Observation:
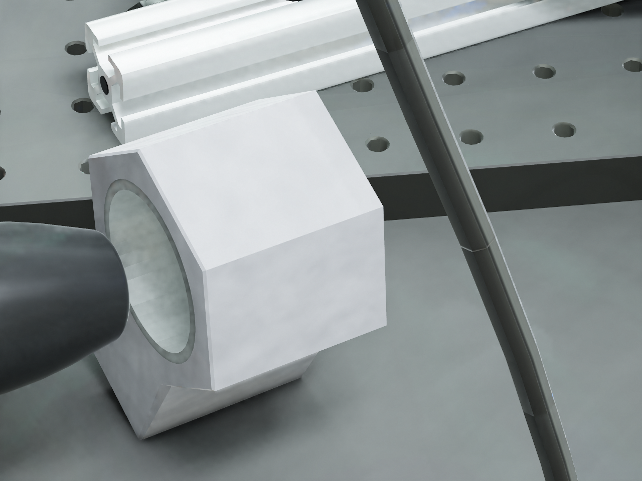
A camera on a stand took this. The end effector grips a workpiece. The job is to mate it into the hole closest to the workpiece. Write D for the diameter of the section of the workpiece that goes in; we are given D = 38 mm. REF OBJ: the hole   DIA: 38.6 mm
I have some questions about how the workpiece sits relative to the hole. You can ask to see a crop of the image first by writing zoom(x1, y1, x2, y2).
zoom(0, 120, 330, 450)
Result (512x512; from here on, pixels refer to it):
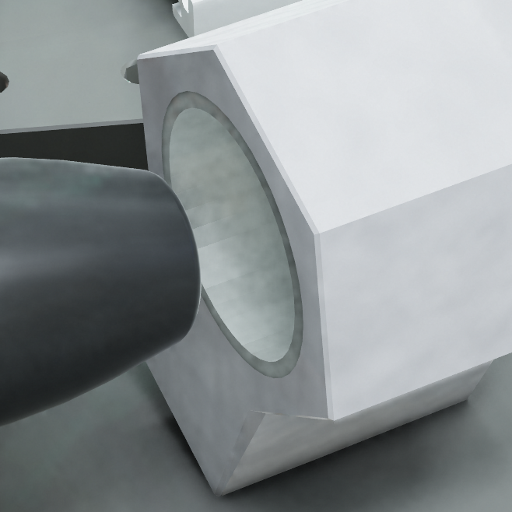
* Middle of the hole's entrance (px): (230, 235)
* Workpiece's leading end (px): (167, 255)
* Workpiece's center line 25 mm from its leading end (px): (6, 287)
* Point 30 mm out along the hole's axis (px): (41, 302)
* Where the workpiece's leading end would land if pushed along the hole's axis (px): (229, 232)
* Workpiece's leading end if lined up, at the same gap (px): (168, 257)
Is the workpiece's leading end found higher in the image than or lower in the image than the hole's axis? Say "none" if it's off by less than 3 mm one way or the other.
none
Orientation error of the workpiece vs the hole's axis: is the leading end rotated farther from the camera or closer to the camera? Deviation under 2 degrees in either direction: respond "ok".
Farther
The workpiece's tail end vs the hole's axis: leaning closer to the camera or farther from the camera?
Closer
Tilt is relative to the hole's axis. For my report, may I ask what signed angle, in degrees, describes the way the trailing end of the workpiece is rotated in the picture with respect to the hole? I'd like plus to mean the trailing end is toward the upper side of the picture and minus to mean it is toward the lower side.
+7.6°
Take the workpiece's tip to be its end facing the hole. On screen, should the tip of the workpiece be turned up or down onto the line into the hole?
up
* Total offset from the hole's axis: 0.4 mm
